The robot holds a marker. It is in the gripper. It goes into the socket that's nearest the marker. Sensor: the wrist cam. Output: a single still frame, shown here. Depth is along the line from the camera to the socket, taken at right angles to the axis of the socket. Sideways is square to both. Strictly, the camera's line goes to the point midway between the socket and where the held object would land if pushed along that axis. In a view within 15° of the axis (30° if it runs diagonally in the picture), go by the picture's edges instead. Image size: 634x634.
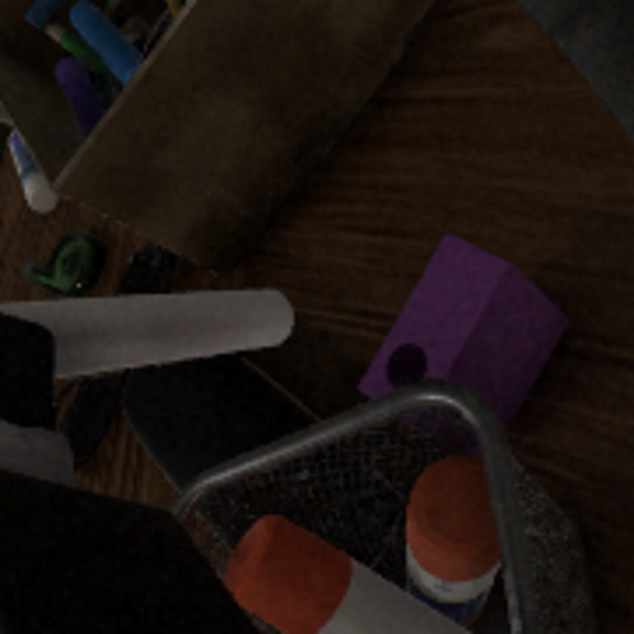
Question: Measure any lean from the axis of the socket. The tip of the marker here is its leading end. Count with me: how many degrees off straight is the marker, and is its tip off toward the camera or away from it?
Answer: 13 degrees, away from the camera.
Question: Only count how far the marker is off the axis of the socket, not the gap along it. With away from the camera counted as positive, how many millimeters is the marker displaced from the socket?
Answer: -4 mm
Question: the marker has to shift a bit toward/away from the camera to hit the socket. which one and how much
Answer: away, 4 mm
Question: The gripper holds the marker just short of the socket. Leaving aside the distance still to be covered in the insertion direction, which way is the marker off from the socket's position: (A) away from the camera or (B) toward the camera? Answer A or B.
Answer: B
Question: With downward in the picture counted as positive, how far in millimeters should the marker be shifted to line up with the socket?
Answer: -5 mm
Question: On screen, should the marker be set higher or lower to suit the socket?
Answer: higher
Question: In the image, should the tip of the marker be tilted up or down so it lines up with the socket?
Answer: down
